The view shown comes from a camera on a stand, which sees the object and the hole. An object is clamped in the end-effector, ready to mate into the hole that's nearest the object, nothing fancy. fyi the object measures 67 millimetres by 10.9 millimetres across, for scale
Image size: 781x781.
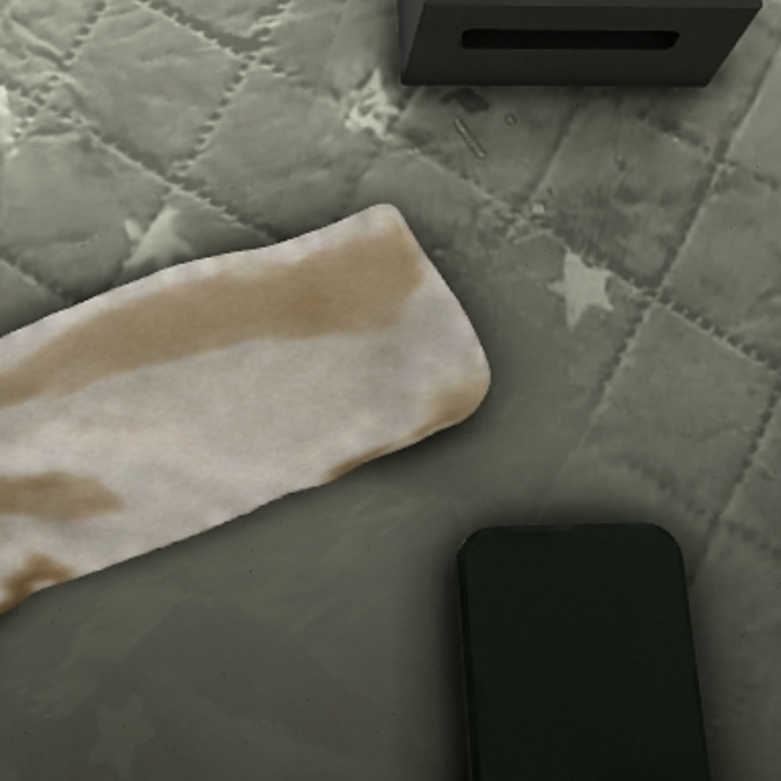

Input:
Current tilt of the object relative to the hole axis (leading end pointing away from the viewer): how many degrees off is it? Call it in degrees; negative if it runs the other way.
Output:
1
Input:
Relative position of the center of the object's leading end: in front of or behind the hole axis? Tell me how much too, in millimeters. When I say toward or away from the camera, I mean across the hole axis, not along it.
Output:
22.3 mm behind
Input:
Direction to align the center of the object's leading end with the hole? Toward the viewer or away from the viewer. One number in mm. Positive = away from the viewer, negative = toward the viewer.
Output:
-22.3
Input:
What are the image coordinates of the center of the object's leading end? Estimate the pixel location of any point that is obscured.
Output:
[565, 526]
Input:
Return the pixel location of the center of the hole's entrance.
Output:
[568, 39]
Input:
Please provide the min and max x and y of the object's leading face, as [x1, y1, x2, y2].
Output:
[469, 520, 661, 532]
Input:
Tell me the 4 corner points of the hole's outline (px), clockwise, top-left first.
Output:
[462, 29], [682, 31], [671, 50], [456, 48]
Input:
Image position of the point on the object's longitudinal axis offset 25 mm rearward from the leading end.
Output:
[573, 613]
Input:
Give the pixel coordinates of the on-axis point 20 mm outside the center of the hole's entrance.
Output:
[574, 97]
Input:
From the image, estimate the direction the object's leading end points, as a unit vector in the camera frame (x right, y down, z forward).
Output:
[-0.04, -0.91, 0.41]
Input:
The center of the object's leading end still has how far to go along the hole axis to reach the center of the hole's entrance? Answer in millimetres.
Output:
148.1 mm
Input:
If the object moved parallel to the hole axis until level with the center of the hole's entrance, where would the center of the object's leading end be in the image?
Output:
[528, 72]
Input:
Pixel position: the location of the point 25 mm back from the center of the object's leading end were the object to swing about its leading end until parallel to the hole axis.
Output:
[572, 613]
